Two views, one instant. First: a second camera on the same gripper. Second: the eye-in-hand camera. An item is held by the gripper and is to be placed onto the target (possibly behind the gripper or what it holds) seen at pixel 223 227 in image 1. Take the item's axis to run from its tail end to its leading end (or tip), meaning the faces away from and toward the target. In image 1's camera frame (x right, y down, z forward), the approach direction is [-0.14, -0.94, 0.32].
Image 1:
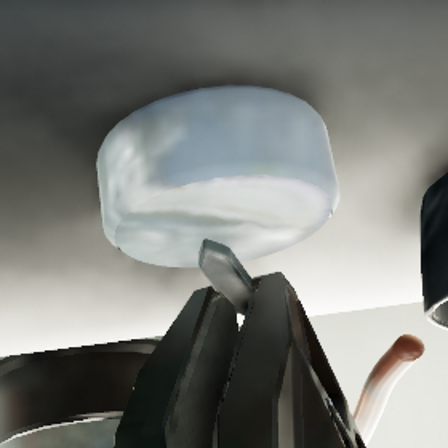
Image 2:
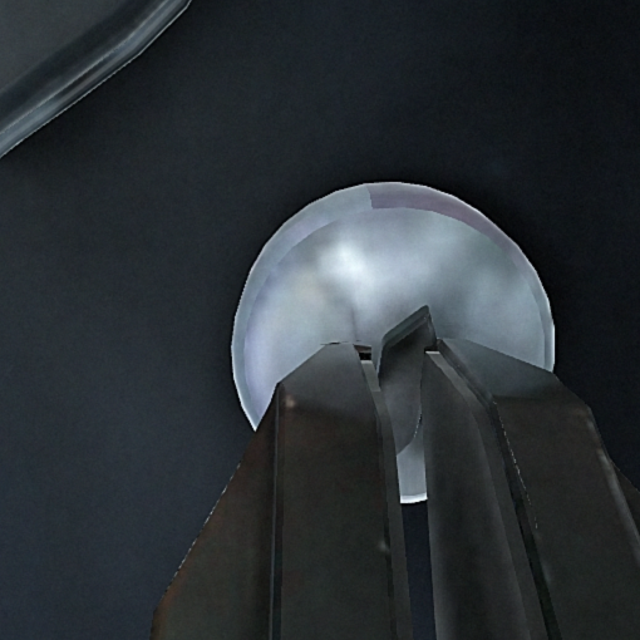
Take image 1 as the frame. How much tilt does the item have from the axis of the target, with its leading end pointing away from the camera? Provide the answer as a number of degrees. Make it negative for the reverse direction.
15
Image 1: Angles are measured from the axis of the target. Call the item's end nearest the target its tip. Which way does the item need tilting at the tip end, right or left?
Left
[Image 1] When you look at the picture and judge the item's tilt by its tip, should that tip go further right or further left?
The tip should go further left.
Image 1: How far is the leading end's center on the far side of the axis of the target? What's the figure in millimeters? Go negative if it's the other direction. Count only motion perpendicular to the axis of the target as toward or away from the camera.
-0.4
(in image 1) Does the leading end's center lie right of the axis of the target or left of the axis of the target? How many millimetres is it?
left, 0.4 mm
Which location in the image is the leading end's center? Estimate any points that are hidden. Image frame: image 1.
[228, 274]
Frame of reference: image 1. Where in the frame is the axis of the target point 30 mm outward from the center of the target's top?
[254, 420]
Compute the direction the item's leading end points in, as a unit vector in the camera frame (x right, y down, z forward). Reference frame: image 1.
[0.01, -0.84, 0.55]
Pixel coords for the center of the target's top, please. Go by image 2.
[393, 357]
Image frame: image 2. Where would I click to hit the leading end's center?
[401, 381]
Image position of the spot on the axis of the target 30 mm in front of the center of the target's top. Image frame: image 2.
[420, 450]
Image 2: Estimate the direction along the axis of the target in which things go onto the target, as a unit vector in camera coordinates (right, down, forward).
[0.03, -0.25, 0.97]
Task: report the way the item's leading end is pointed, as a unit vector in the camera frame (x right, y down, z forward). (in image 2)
[0.02, -0.52, 0.85]
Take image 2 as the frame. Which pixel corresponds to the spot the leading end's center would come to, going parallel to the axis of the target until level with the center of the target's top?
[395, 361]
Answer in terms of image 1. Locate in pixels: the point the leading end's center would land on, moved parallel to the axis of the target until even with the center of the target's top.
[221, 226]
